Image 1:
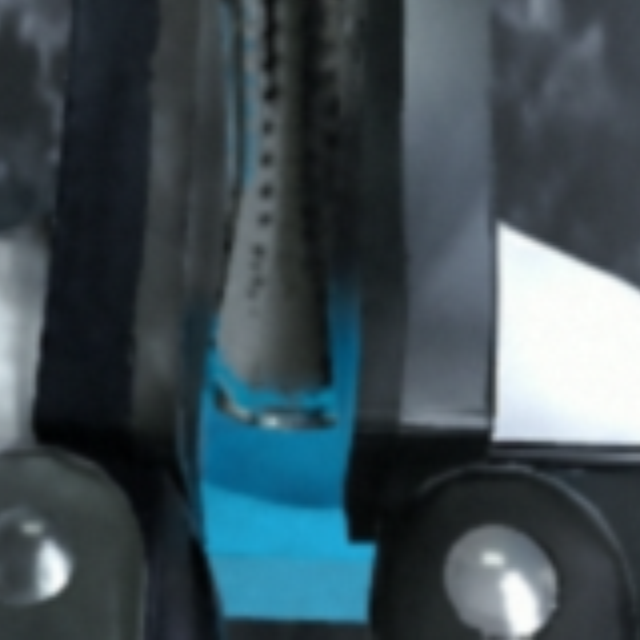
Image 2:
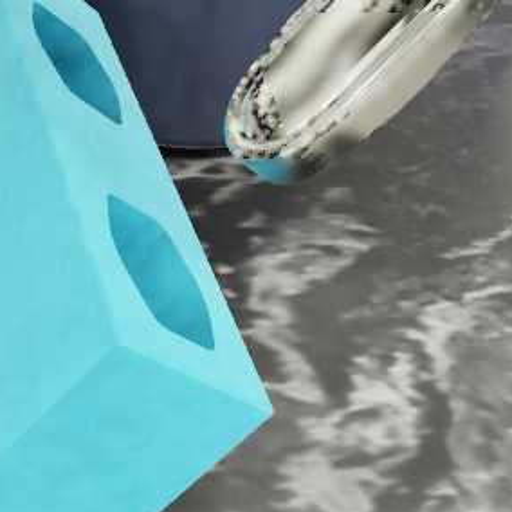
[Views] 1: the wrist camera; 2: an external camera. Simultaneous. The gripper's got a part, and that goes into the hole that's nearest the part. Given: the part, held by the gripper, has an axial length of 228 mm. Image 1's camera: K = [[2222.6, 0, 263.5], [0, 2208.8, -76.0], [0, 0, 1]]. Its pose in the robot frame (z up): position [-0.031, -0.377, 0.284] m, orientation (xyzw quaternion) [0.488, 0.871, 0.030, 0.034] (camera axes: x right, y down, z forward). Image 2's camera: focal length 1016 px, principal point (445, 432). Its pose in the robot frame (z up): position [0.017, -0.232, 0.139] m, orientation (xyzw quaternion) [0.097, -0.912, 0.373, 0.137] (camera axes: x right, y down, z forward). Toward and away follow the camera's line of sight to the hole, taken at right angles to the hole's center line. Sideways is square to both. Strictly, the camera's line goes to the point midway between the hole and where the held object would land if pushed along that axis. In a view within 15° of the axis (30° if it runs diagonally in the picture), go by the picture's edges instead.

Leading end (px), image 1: (292, 399)
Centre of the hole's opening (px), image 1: (318, 438)
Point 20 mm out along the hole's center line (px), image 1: (318, 379)
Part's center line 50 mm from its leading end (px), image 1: (292, 204)
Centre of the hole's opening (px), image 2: (160, 270)
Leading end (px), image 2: (242, 159)
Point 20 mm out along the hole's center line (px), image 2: (267, 168)
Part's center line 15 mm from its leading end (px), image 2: (328, 77)
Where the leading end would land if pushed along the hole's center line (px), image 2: (146, 252)
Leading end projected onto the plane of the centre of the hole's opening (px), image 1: (294, 452)

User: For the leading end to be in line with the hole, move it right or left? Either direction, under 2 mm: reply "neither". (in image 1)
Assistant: Right
